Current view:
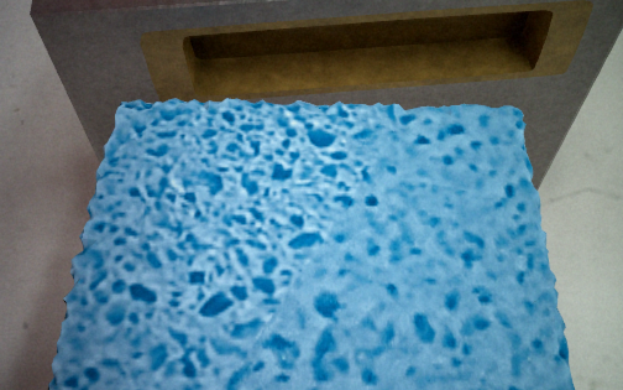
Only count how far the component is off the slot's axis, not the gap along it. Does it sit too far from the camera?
No.
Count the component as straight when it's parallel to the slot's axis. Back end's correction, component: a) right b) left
a
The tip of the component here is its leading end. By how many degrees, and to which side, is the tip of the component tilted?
6.5° to the right
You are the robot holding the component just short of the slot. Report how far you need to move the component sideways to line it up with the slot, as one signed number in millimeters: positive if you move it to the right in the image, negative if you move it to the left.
+12.2 mm
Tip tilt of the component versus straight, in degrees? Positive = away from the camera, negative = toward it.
+2.5°
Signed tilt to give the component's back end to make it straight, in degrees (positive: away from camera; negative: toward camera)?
+2.5°
